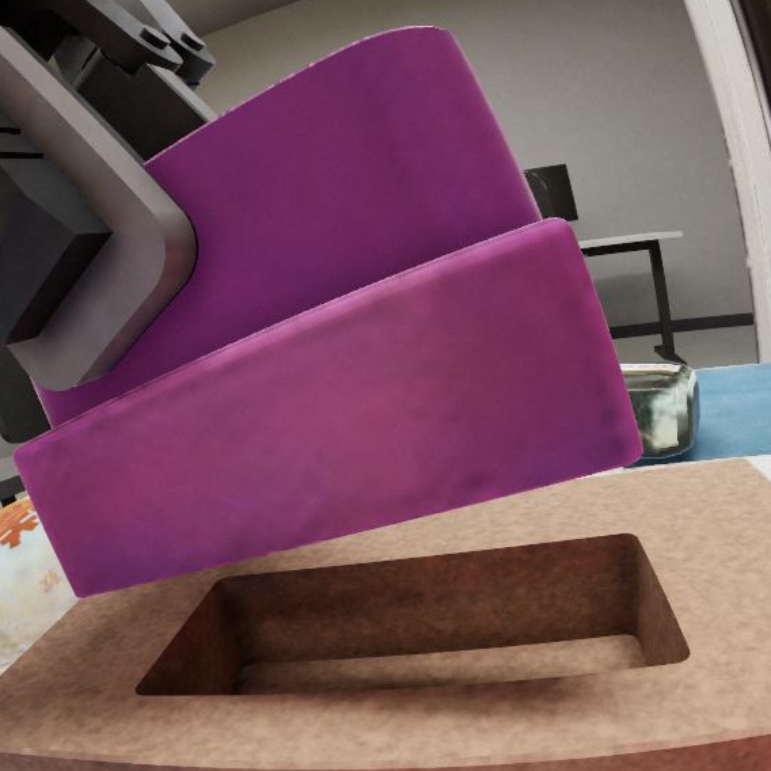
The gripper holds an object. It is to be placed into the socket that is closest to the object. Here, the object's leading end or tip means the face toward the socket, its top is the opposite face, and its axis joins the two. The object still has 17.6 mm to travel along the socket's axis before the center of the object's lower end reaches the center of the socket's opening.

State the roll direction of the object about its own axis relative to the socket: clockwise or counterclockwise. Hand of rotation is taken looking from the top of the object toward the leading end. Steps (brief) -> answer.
Across its leading end, its midline runs from [144, 549] to [631, 415]
Matched to the socket, that would run from [126, 562] to [625, 406]
So it's rolled about 8° clockwise
Answer: Clockwise
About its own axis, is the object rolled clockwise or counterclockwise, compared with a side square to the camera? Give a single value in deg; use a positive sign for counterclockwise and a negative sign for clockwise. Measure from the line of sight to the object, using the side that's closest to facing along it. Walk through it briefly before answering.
Across its leading end, its midline runs from [144, 549] to [631, 415]
Square to the camera, that would run from [99, 587] to [600, 397]
So it's rolled about 24° clockwise
Answer: -24
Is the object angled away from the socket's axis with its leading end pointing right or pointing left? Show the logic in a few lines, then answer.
Leading end at [350, 492]
30 mm back along its center line: [247, 239]
If it were straight, that would be at [285, 223]
The difference has a component of 42.5 px left
At about 9.46 px/mm, that's 42.5 / 9.46 = 4.5 mm
Its top leans asin(4.5 / 30) = 9° that way, so its leading end points right
Answer: Right
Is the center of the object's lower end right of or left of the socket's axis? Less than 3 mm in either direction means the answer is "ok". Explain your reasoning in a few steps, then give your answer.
Leading end at [350, 492], socket at [407, 612]
Gap along the axis ≈ 17.6 mm
Pushed straight in, it lands at [378, 628]
Its miss has a component of 31.9 px left
Scale that way ≈ 8.13 px/mm
Offset = 31.9 / 8.13 = 3.9 mm
Answer: Left
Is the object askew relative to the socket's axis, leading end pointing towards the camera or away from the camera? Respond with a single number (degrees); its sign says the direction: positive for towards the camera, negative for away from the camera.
+6
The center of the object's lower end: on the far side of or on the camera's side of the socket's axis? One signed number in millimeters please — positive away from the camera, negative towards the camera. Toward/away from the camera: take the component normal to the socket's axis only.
-2.6
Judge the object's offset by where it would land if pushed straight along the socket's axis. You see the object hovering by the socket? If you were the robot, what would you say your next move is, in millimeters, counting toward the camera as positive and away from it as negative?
-2.6 mm
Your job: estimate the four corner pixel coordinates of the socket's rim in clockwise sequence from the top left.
[219, 577], [635, 531], [694, 661], [129, 695]
